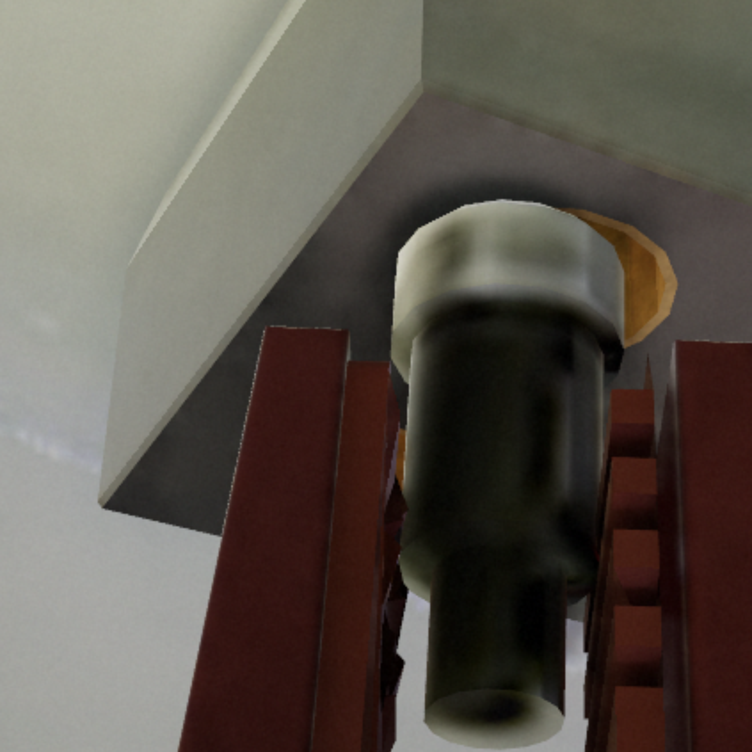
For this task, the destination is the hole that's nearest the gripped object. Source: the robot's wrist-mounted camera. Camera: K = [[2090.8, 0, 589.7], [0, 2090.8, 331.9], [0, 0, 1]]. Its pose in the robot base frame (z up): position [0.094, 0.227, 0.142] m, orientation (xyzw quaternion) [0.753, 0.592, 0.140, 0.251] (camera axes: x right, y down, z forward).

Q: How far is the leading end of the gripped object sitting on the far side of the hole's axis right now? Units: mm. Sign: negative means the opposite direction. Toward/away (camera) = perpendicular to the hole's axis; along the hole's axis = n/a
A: -7.1
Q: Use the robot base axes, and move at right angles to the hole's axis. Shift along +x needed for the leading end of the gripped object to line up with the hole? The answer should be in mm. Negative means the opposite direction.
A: 6.6
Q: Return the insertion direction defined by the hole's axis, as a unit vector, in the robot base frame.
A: [-0.40, 0.00, -0.92]
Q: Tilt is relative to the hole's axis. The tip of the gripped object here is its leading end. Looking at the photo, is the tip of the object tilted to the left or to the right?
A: To the right.
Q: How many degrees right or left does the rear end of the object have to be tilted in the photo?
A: 2° right.
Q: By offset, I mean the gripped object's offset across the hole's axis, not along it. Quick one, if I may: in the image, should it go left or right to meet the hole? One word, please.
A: right
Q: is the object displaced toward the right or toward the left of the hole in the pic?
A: toward the left
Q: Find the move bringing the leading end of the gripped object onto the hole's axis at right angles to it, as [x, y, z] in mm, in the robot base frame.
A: [6.6, -0.6, -2.9]
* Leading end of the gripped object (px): (510, 260)
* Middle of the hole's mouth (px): (538, 291)
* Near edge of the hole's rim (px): (538, 213)
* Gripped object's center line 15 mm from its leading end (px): (502, 490)
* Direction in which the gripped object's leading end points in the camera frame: [0.01, -0.81, 0.58]
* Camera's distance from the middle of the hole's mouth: 12.4 cm
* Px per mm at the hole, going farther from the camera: 9.7
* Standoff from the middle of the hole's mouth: 2.9 mm
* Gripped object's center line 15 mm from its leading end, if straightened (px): (511, 494)
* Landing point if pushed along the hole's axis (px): (510, 219)
